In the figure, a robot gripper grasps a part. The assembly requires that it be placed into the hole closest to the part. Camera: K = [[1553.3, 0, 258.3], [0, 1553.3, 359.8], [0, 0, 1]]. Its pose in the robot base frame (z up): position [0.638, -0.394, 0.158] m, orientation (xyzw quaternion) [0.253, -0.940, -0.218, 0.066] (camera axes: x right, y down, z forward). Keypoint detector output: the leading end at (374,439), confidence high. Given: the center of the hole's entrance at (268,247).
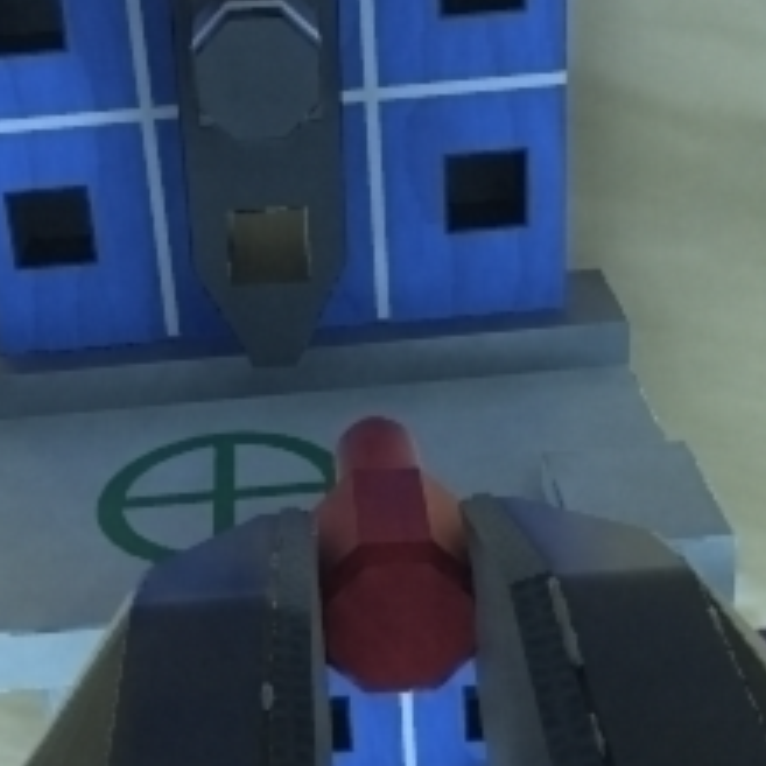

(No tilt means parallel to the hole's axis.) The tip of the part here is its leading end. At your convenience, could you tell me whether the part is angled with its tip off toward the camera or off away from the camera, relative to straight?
Away
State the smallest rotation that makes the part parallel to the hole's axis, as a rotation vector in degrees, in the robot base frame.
[-2, -3, 0]
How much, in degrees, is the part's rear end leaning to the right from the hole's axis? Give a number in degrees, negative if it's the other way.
-0.9
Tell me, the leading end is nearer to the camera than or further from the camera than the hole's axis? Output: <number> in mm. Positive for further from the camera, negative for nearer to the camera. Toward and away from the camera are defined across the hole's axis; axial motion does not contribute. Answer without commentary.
4.4
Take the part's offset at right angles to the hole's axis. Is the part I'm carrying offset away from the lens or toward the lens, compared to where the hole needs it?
It's offset away from the lens.
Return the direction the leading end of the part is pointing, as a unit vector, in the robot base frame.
[-0.05, 0.04, -1.00]
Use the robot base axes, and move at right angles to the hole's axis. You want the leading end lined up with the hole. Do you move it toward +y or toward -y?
+y
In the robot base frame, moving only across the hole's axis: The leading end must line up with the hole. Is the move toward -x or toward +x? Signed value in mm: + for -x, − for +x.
-8.4
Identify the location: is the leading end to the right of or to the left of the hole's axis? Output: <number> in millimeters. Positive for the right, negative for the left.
7.2
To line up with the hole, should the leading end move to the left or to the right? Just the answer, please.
left
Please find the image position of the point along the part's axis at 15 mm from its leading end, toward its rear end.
(386,532)
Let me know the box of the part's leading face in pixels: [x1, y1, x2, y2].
[340, 408, 407, 468]
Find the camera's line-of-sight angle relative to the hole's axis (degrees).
22.2
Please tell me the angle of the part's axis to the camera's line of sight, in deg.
25.9
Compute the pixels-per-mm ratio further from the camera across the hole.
9.8
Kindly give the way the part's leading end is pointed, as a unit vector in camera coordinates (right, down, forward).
[0.01, -0.39, 0.92]
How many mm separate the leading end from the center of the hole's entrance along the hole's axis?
31.0 mm
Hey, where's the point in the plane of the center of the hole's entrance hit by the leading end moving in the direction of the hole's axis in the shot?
(348,281)
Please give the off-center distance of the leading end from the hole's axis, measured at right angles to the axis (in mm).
8.5
